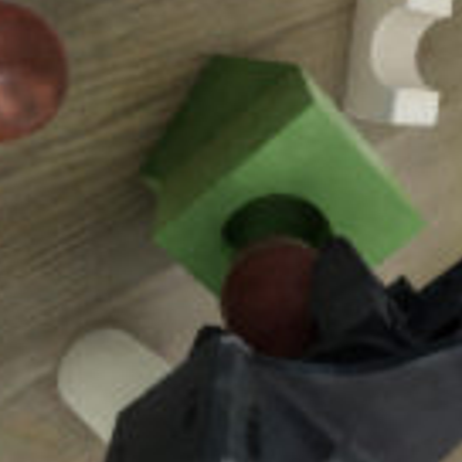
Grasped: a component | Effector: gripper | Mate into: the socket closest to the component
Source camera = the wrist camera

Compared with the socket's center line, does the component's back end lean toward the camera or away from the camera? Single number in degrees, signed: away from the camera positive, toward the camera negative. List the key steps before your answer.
If it were straight, the component would be seen about 30° from end-on
It's seen about 44° from end-on
Its back end leans 44 - 30 = 14° away from the camera, so its leading end points toward the camera
Answer: 14
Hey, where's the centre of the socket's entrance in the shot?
x=276, y=246
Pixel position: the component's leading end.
x=270, y=269
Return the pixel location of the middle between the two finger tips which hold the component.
x=292, y=310
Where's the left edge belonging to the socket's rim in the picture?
x=219, y=255
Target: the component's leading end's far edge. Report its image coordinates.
x=274, y=302
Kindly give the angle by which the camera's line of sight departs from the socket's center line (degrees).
29 degrees
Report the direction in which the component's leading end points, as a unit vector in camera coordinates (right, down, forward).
[-0.25, -0.53, 0.81]
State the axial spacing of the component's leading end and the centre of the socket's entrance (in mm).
7.3 mm
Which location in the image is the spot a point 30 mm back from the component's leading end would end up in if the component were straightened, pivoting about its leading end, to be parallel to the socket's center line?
x=279, y=333
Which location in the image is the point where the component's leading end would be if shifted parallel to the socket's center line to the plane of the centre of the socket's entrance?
x=268, y=256
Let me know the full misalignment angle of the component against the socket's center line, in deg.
15 degrees
